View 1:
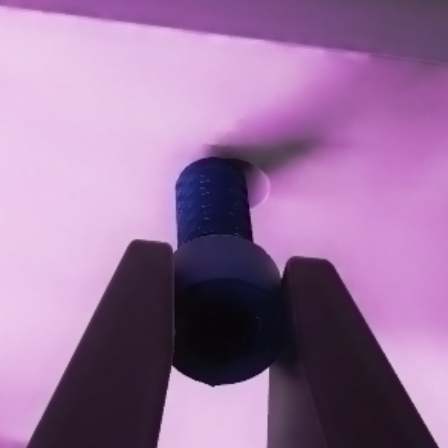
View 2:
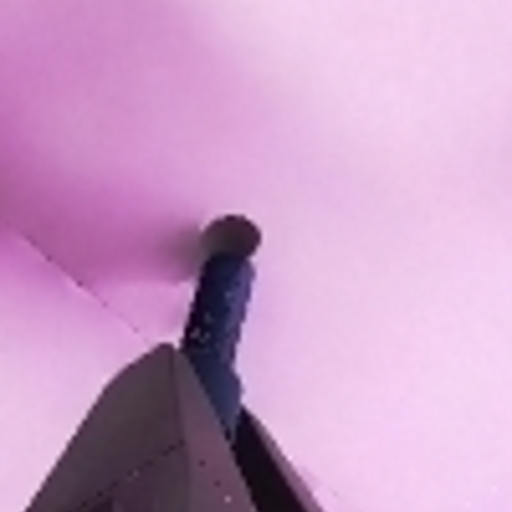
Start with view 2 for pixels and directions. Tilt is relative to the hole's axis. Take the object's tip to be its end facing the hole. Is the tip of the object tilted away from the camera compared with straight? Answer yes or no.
no
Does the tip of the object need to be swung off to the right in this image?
No.
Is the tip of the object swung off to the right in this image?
Yes.
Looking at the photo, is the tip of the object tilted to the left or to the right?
To the right.
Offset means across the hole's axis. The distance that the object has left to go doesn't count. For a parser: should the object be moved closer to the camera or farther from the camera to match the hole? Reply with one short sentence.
It should be moved closer to the camera.
